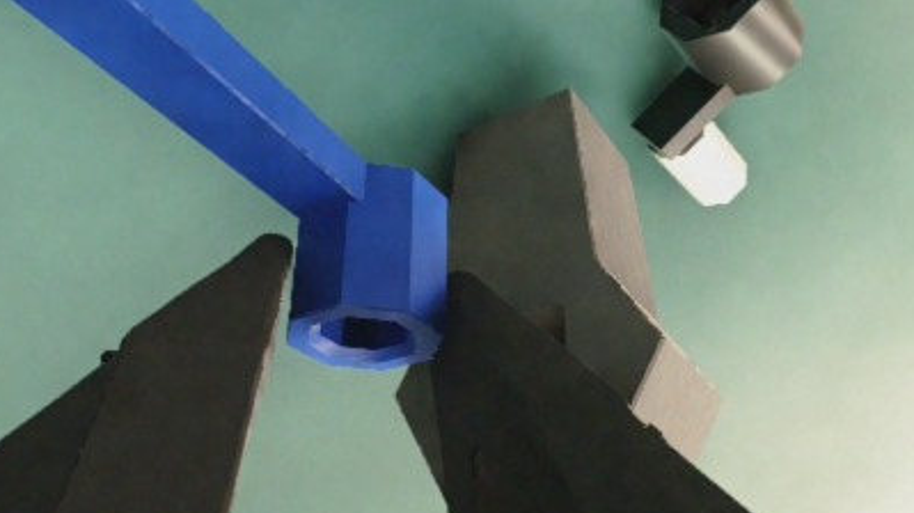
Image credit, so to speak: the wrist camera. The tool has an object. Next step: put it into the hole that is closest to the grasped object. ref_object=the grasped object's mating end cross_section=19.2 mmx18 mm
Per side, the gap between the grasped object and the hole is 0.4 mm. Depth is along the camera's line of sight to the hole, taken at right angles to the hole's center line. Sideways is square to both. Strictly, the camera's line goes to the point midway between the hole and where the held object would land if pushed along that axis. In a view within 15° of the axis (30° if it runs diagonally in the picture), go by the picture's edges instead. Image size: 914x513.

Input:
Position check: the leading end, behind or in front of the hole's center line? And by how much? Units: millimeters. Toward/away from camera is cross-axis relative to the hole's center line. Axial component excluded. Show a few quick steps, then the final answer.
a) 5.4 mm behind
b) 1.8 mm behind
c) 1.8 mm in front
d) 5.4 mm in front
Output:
Leading end at [409, 297], hole at [514, 369]
Gap along the axis ≈ 35.0 mm
Pushed straight in, it lands at [535, 386]
Its miss has a component of 27.3 px toward the viewer
Scale that way ≈ 5.1 px/mm
Offset = 27.3 / 5.1 = 5.4 mm
Answer: d

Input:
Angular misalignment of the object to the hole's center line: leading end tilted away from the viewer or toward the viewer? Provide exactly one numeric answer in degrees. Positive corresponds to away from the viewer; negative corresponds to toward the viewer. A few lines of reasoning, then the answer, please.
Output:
Leading end at [409, 297]
50 mm back along its center line: [83, 75]
If it were straight, that would be at [79, 65]
The difference has a component of 7.8 px toward the viewer
At about 3.94 px/mm, that's 7.8 / 3.94 = 2.0 mm
Its back end leans asin(2.0 / 50) = 2° that way, so its leading end points away from the viewer
Answer: 2
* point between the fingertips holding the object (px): [365, 273]
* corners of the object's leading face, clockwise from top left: [380, 244], [443, 223], [442, 358], [373, 373]
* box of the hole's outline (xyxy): [465, 303, 569, 435]
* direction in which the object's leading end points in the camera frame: [0.58, 0.39, 0.71]
